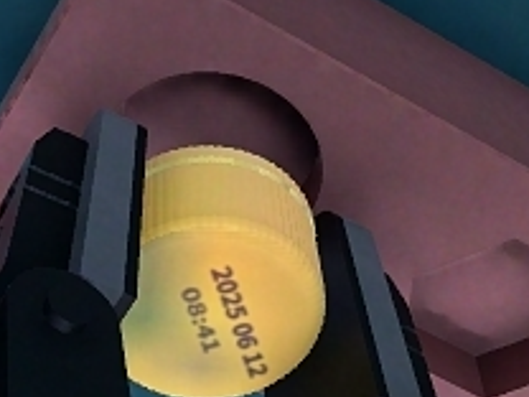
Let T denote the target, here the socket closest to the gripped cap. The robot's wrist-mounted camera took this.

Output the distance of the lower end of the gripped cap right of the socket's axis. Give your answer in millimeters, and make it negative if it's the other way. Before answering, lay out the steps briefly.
Leading end at [205, 236], socket at [208, 171]
Gap along the axis ≈ 12.9 mm
Pushed straight in, it lands at [210, 183]
Its miss has a component of 3.0 px right
Scale that way ≈ 6.55 px/mm
Offset = 3.0 / 6.55 = 0.5 mm
=> 0.5
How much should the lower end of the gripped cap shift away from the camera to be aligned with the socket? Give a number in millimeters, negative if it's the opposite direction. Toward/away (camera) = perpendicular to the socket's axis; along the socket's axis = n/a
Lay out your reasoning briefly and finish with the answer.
Leading end at [205, 236], socket at [208, 171]
Gap along the axis ≈ 12.9 mm
Pushed straight in, it lands at [210, 183]
Its miss has a component of 11.7 px farther from the camera
Scale that way ≈ 5.43 px/mm
Offset = 11.7 / 5.43 = 2.2 mm
=> -2.2
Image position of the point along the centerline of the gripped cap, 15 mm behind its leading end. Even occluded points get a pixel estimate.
[208, 310]
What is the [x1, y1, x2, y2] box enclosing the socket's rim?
[96, 71, 322, 261]
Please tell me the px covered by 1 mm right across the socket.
6.6
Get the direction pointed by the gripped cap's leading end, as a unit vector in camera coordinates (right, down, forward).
[-0.04, -0.45, 0.89]
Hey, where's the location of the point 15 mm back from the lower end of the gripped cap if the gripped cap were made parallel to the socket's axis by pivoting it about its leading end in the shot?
[197, 309]
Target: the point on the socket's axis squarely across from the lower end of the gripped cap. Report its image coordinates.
[203, 223]
